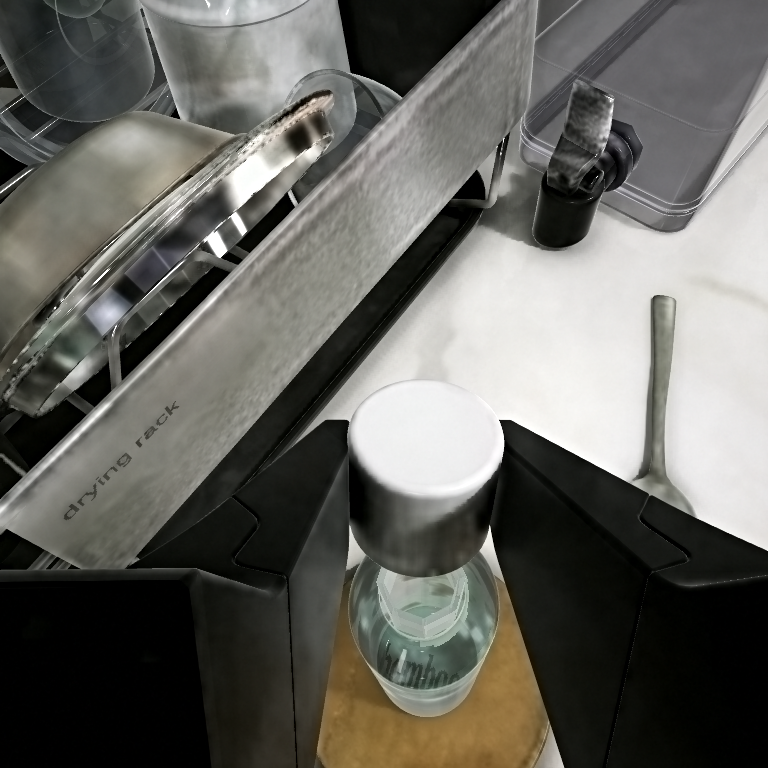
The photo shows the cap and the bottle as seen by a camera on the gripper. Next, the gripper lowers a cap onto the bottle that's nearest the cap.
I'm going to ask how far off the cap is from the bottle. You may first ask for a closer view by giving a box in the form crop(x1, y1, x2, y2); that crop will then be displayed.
crop(210, 340, 570, 700)
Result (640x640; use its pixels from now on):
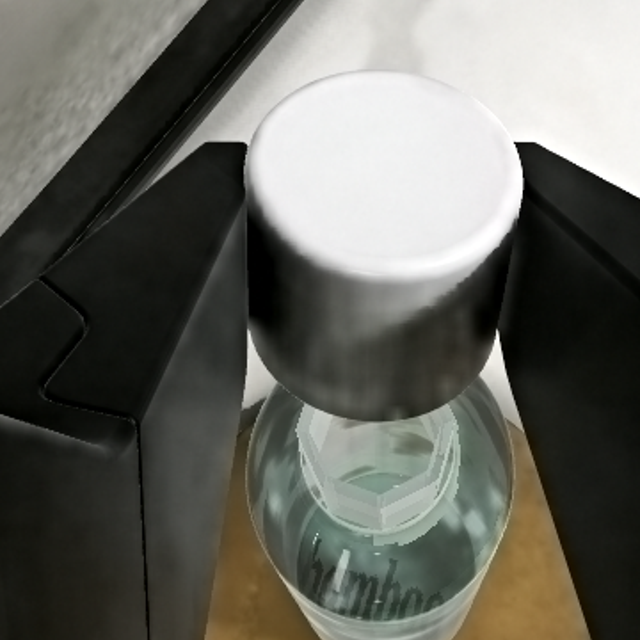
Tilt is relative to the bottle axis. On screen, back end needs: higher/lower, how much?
Lower, 17°
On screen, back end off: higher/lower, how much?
Higher, 17°
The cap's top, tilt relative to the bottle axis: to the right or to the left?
right
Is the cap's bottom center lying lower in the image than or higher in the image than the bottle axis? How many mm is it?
3.7 mm higher
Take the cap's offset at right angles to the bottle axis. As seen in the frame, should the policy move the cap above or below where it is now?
Below
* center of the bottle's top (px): (375, 424)
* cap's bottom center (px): (371, 311)
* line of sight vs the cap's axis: 35°
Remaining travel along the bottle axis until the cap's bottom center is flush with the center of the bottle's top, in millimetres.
Hard to tell from nearly end-on: roughly 17 to 32 mm. A side view would settle it.
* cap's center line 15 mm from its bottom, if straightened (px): (368, 254)
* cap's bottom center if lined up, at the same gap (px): (370, 350)
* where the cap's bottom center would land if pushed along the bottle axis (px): (376, 392)
